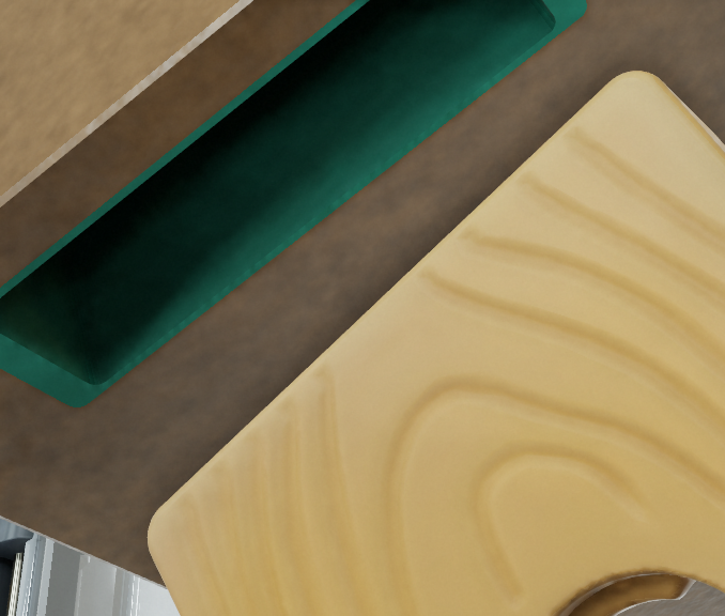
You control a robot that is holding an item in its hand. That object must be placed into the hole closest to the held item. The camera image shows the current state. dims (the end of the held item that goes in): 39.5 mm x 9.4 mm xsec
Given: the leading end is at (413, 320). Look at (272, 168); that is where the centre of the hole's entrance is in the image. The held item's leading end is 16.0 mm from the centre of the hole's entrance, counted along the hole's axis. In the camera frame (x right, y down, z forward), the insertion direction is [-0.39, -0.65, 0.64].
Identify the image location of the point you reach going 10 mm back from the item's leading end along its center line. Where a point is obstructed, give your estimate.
(501, 453)
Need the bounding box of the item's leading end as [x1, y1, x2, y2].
[132, 50, 694, 534]
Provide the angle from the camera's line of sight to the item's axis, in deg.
61
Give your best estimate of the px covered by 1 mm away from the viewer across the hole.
12.3
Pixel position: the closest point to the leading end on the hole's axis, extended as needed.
(344, 333)
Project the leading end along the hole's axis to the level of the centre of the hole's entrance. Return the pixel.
(334, 160)
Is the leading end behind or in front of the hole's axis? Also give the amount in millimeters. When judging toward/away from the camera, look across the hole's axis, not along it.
1.4 mm behind
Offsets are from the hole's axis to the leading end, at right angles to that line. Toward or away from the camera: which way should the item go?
Toward the camera
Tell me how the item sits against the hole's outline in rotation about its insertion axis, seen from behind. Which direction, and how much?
Counterclockwise, 7 degrees
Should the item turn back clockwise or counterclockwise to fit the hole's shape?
clockwise
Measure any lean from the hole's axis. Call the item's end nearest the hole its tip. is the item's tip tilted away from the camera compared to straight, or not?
no
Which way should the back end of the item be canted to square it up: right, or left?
It should be canted left.
